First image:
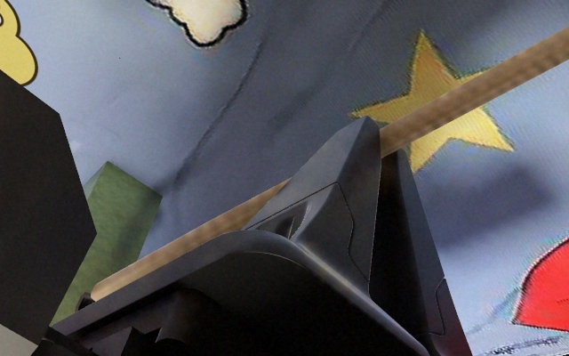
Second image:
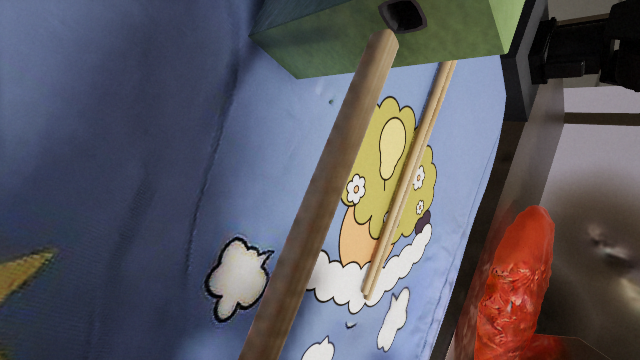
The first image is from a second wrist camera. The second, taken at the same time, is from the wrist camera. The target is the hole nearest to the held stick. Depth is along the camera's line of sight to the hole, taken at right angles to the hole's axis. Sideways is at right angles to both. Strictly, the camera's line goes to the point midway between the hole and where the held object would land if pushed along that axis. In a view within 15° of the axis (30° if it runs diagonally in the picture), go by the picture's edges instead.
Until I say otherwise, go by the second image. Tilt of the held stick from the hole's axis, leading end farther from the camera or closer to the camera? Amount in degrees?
farther, 6°

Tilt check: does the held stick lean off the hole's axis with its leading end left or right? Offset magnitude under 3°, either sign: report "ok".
ok

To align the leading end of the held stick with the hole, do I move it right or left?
right

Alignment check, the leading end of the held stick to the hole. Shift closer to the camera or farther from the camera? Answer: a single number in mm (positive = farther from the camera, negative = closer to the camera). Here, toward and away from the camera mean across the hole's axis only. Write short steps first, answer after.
The second image: leading end at (385, 37), hole at (402, 16)
The first image: leading end at (98, 294), hole at (91, 309)
Let g be the gap along the axis, d the offset away from the second image's camera, and s the offset to the right in the second image
s ≈ -1.9 mm
In the second image it looks 5.5 mm out along the axis: 0.77 g + 0.64 d + 0.01 s = 5.5
In the first image it looks -2.5 mm across the axis (down is positive): -0.95 d - 0.3 s = -2.5
Solving: g = 4.5 mm, d = 3.2 mm
So: -3.2
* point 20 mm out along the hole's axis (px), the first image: (119, 288)
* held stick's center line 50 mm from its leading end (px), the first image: (182, 249)
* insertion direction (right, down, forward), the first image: [-0.64, 0.47, 0.61]
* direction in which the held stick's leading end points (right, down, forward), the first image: [-0.67, 0.38, 0.64]
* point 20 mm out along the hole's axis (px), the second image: (374, 87)
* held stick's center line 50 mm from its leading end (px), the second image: (312, 222)
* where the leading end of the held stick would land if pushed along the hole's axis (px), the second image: (392, 22)
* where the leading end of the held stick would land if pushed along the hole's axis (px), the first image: (92, 299)
